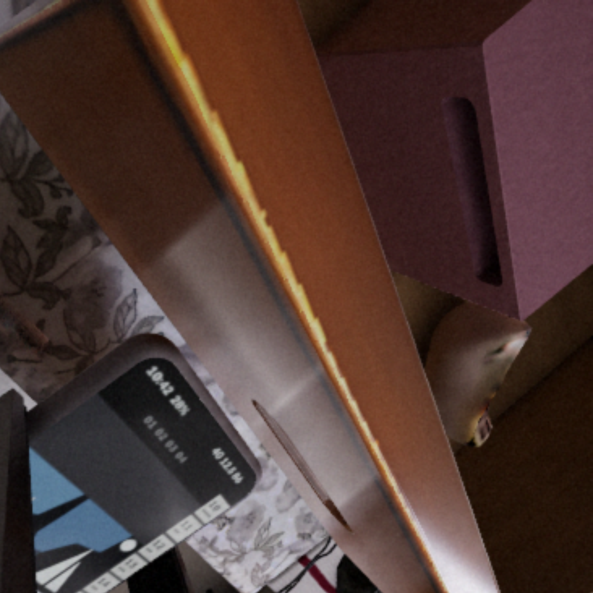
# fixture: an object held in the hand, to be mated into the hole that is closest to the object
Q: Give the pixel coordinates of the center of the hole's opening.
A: (474, 202)
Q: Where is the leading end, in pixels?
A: (221, 408)
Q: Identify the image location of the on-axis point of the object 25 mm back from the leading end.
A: (157, 453)
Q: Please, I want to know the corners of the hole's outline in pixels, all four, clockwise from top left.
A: (439, 97), (473, 97), (503, 289), (475, 279)
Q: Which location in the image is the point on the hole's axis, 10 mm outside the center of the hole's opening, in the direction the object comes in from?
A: (453, 220)
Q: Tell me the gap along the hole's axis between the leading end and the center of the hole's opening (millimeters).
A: 118
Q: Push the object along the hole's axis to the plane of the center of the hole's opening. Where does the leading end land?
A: (510, 168)
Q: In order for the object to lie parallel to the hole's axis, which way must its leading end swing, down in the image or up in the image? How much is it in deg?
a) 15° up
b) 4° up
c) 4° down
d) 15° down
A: b
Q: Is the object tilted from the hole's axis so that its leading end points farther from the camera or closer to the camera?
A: Closer
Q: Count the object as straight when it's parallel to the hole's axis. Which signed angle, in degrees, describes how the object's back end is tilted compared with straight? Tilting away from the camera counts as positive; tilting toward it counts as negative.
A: +4°
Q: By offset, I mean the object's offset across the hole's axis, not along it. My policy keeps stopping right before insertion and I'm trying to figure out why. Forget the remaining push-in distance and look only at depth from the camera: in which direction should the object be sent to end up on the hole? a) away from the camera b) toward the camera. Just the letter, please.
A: a
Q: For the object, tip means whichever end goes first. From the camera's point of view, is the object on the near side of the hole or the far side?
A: The near side.
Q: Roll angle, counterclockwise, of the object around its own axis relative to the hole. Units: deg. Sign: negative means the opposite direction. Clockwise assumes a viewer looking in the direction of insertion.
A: 1
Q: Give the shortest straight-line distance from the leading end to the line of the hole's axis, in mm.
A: 23
